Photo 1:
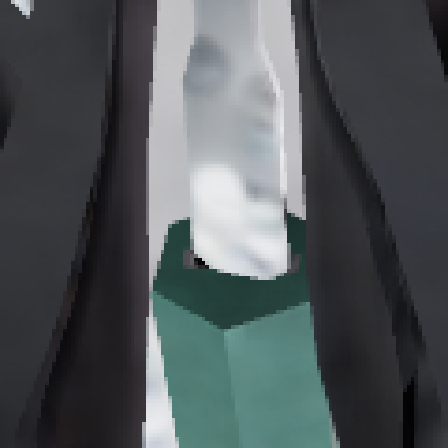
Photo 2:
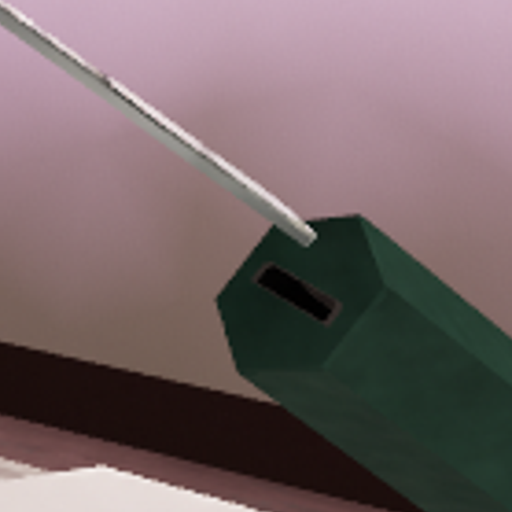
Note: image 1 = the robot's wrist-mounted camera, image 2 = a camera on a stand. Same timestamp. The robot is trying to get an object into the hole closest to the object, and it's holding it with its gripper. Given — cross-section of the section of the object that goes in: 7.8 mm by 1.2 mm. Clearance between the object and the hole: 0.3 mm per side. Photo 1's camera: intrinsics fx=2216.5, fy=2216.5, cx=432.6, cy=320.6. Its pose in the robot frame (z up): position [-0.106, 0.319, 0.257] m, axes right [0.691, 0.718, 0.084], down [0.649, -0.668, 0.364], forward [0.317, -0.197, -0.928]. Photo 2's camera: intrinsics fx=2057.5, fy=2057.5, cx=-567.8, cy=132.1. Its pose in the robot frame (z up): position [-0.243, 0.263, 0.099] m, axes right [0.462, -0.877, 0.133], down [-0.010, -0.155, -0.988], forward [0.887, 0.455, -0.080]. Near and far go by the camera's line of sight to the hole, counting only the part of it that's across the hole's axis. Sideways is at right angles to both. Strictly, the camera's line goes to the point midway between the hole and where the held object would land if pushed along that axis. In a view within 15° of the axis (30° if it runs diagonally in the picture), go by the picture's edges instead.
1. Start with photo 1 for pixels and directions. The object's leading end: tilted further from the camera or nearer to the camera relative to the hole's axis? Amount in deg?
Nearer, 1°
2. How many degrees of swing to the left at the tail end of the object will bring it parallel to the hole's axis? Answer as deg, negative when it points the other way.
3
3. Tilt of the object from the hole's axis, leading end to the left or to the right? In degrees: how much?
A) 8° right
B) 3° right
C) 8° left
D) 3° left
D
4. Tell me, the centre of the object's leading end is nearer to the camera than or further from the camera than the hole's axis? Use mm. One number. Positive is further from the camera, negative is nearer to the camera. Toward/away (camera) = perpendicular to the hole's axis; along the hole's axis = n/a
-4.4
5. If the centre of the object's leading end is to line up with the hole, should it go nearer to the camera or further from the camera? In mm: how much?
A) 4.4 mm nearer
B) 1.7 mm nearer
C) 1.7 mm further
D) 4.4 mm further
D
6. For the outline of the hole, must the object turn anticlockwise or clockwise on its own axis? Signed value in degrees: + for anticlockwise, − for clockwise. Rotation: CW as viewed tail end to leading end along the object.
10
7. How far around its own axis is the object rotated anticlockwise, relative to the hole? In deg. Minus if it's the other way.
-10
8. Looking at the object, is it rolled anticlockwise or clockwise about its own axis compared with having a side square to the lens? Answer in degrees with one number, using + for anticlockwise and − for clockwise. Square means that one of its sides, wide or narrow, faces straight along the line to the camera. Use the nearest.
-22
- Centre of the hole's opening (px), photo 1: (240, 261)
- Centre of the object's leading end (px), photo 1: (241, 272)
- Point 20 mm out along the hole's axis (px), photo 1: (215, 77)
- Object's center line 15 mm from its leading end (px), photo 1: (233, 130)
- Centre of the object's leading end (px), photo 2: (297, 227)
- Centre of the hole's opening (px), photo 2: (296, 292)
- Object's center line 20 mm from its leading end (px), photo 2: (128, 104)
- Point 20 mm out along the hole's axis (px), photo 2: (140, 170)
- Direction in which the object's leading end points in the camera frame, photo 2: [0.80, 0.49, 0.34]
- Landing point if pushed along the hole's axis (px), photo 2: (320, 245)
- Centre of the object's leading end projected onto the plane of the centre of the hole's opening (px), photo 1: (244, 298)
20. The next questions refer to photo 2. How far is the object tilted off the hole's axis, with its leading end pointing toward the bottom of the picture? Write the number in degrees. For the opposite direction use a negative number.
-2
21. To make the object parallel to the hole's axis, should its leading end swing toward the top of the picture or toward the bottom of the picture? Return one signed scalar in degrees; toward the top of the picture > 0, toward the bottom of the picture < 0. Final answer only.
-2
